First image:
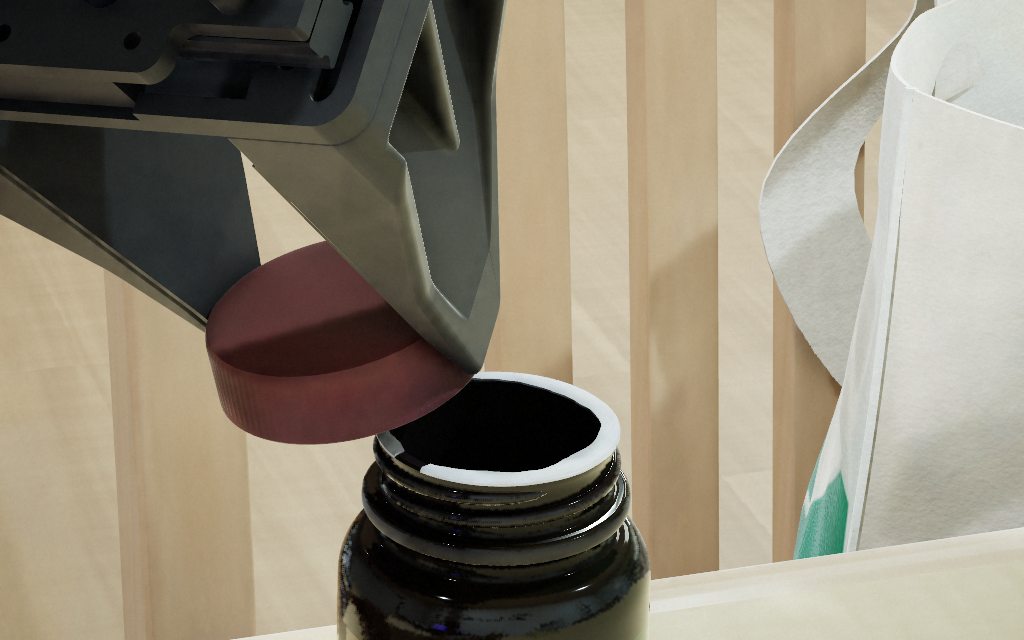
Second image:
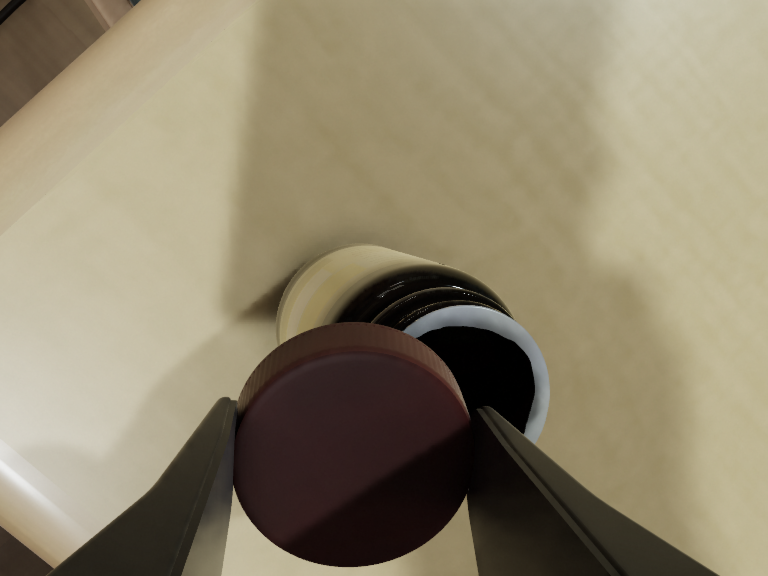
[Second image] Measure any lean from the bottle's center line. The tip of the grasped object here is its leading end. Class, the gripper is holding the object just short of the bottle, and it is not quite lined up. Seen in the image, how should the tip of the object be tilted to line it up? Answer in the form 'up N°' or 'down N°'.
down 10°
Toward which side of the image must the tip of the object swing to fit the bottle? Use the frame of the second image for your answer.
Left
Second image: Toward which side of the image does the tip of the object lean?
Right
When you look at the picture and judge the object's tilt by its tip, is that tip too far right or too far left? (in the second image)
The tip is too far right.
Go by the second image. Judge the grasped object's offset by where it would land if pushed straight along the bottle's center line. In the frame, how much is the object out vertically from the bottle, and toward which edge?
2.5 mm, toward the bottom edge
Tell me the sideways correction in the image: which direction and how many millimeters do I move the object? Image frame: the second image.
Right, 22.7 mm
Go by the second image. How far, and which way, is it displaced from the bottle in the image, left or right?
22.7 mm left
